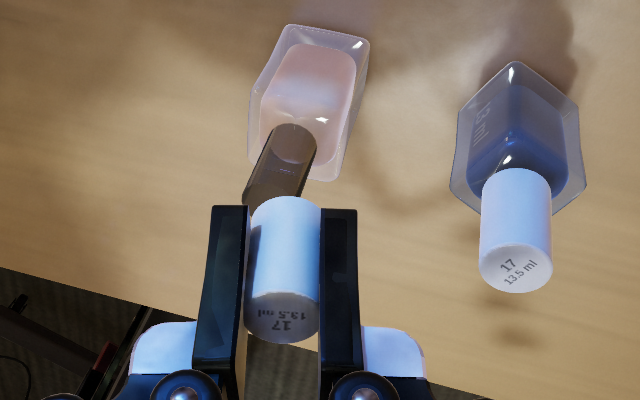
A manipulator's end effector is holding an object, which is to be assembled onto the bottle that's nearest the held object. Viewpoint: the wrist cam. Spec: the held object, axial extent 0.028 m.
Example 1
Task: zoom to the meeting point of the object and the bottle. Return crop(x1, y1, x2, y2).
crop(210, 140, 440, 370)
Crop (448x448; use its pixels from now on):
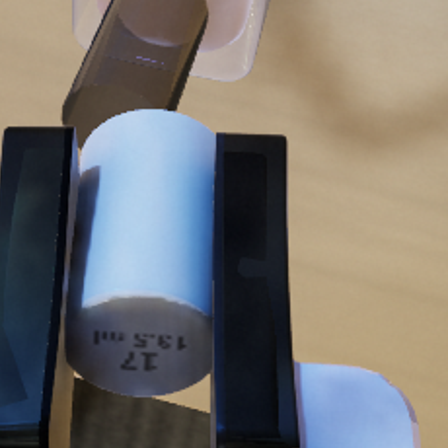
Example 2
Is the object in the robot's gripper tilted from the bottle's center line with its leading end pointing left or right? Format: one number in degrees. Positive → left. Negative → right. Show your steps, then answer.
Leading end at [154, 165]
20 mm back along its center line: [144, 293]
If it were straight, that would be at [109, 290]
The difference has a component of 33.4 px right
At about 9.52 px/mm, that's 33.4 / 9.52 = 3.5 mm
Its back end leans asin(3.5 / 20) = 10° that way, so its leading end points left
So: 10
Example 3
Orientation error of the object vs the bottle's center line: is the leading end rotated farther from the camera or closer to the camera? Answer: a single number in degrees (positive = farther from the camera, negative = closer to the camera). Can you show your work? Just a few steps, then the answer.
If it were straight, the object would be seen about 45° from end-on
It's seen about 42° from end-on
Its back end leans 45 - 42 = 3° closer to the camera, so its leading end points farther from the camera
So: 3
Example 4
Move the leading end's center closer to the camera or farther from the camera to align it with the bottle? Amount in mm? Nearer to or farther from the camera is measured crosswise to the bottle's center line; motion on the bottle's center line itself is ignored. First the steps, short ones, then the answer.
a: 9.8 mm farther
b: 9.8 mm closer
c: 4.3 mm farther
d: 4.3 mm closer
Leading end at [154, 165], bottle at [113, 126]
Gap along the axis ≈ 8.1 mm
Pushed straight on, it lands at [170, 120]
Its miss has a component of 25.8 px closer to the camera
Scale that way ≈ 6.04 px/mm
Offset = 25.8 / 6.04 = 4.3 mm
So: c
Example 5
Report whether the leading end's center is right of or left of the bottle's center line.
Right
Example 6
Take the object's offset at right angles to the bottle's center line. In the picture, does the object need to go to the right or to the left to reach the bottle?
It needs to go to the left.
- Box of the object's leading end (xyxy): [80, 108, 228, 218]
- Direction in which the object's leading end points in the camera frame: [0.02, -0.65, 0.76]
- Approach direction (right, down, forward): [0.21, -0.63, 0.74]
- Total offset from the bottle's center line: 7.6 mm
